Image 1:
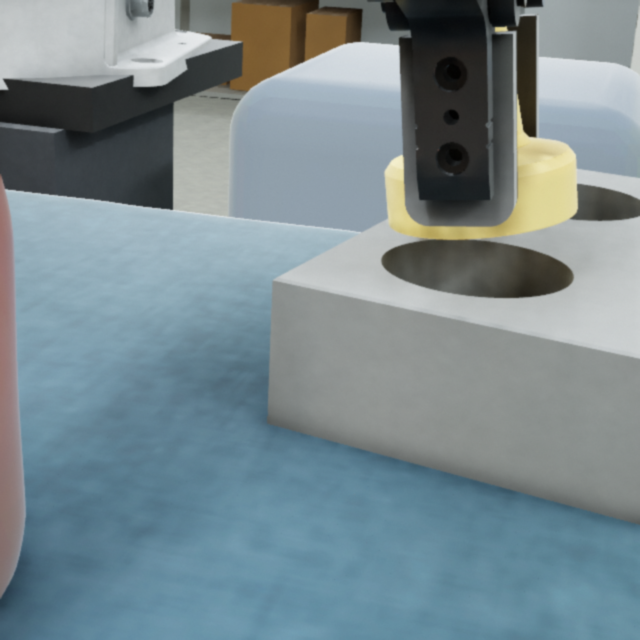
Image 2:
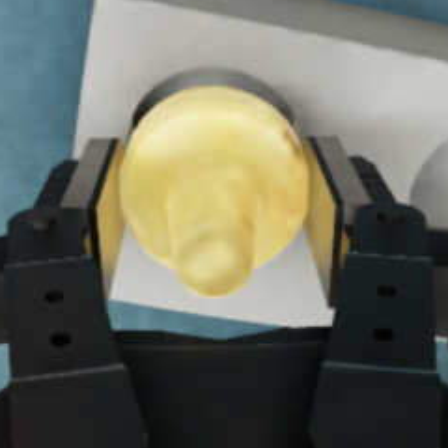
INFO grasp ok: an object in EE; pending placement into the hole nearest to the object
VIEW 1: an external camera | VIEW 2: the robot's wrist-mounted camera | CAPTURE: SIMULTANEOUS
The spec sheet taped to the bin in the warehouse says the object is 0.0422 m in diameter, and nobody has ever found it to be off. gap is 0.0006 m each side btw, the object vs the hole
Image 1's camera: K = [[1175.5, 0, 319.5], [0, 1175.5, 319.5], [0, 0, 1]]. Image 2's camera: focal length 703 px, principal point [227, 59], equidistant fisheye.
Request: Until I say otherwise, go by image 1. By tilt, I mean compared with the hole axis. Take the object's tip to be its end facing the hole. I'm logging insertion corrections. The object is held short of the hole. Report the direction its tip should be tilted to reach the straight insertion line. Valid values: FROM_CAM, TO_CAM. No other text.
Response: FROM_CAM
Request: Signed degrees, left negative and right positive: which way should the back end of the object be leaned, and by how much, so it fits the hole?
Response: +11°
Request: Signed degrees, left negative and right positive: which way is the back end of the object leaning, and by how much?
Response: -11°
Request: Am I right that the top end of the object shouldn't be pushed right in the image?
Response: No
